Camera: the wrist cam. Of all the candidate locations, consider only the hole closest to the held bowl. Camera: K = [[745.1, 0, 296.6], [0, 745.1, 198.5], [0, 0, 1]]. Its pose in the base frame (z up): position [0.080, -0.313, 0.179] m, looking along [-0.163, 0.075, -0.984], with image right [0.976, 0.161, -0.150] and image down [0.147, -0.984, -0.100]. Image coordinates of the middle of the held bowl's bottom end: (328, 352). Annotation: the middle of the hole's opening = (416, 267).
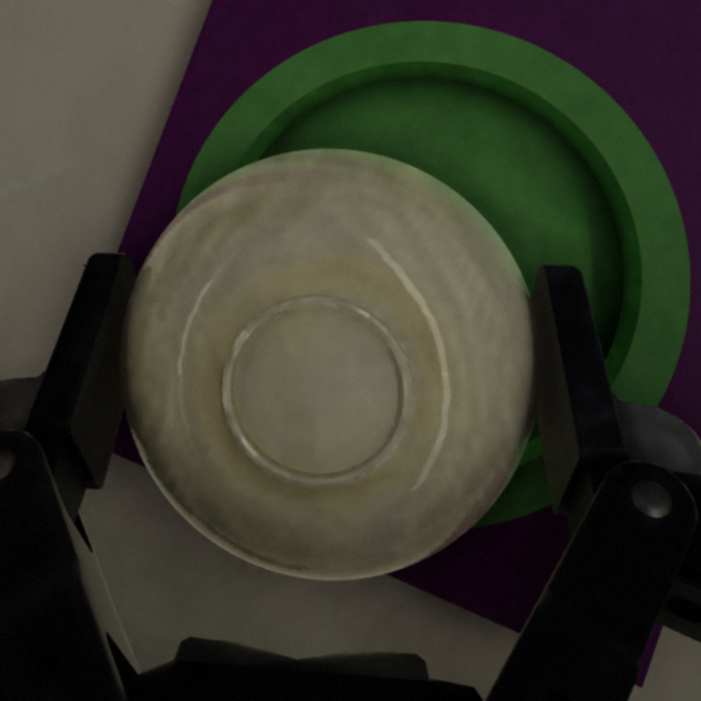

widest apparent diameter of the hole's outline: 435 px
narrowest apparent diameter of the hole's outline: 418 px
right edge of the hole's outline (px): (642, 266)
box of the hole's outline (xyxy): [211, 62, 641, 483]
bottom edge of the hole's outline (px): (420, 487)
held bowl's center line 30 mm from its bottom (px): (318, 378)
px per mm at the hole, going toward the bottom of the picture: 4.9

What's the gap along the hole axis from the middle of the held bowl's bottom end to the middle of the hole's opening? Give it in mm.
Hard to tell when looking along the axis: probably 0 to 11 mm. A side view would help.
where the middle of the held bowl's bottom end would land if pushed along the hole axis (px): (331, 349)

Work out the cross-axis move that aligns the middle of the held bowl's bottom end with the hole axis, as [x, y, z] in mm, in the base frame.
[14.6, 19.4, 0.0]

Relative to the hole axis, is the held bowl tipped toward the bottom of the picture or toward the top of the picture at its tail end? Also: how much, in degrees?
down, 2 deg

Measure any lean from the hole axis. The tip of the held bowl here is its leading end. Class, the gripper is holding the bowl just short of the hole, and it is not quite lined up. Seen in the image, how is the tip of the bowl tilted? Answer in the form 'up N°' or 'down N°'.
up 2°

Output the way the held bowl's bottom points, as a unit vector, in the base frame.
[-0.07, 0.03, -1.00]

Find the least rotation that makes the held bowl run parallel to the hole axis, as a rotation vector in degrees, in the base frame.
[-2, -4, 0]

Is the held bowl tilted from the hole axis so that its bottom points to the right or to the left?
left

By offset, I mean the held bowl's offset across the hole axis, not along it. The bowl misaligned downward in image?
Yes
